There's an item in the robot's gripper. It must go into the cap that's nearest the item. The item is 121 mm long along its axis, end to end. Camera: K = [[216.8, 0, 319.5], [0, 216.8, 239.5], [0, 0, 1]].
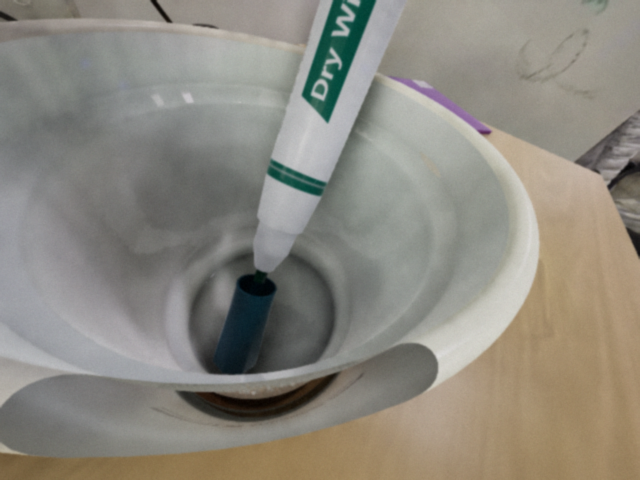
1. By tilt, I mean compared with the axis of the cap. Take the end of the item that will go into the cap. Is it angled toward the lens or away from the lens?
Away from the lens
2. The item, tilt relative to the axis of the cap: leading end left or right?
Left
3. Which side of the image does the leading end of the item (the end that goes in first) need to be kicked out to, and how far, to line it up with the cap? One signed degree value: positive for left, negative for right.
-3.0°
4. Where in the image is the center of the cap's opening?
(257, 285)
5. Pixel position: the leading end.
(258, 283)
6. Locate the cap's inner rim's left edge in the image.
(238, 280)
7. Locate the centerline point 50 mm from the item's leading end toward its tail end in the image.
(311, 143)
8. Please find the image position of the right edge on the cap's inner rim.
(275, 289)
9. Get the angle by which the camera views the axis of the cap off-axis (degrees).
56.7°
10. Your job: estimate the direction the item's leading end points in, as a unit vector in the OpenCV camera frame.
[-0.39, 0.87, 0.31]
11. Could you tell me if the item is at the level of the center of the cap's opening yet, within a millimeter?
Yes
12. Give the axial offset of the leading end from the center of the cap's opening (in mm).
0.7 mm
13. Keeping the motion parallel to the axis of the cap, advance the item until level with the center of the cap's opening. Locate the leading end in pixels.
(258, 285)
